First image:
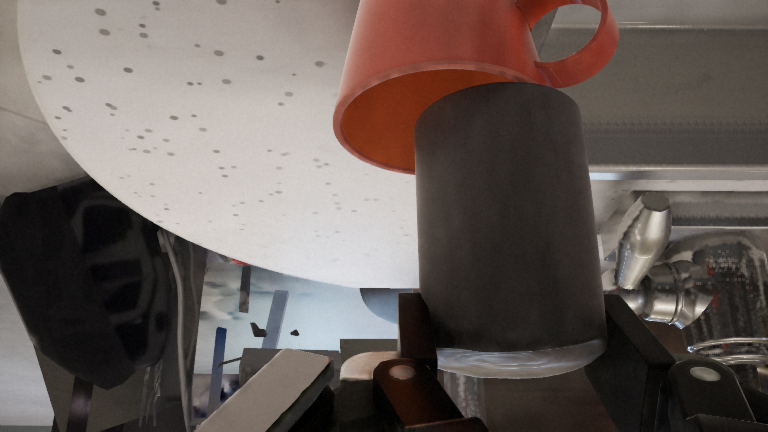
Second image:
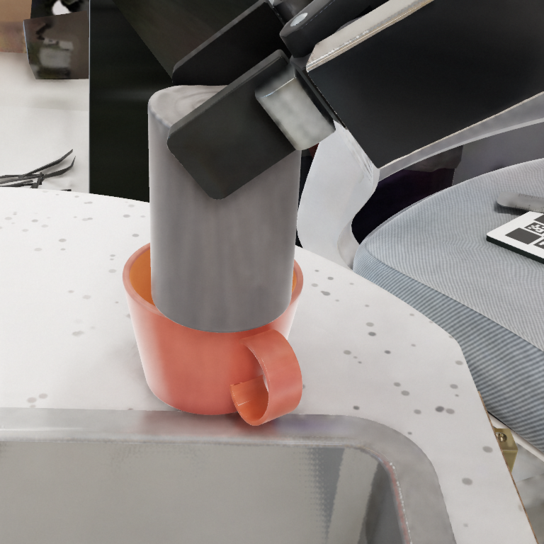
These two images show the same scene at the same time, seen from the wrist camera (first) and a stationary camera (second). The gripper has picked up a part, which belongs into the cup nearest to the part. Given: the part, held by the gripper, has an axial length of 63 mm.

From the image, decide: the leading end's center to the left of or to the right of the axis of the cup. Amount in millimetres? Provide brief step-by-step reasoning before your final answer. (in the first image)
Leading end at (496, 125), cup at (442, 128)
Gap along the axis ≈ 0.5 mm
Pushed straight in, it lands at (496, 124)
Its miss has a component of 53.9 px to the right
Scale that way ≈ 3.82 px/mm
Offset = 53.9 / 3.82 = 14.1 mm
Answer: Right, 14.1 mm
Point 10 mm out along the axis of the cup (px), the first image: (443, 162)
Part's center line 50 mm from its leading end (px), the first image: (511, 312)
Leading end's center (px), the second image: (221, 293)
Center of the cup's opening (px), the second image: (213, 272)
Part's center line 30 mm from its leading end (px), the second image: (224, 207)
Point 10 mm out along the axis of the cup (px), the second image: (214, 244)
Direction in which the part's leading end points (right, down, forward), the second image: [-0.05, 0.85, 0.52]
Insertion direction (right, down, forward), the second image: [-0.06, 0.86, 0.51]
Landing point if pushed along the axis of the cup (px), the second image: (221, 295)
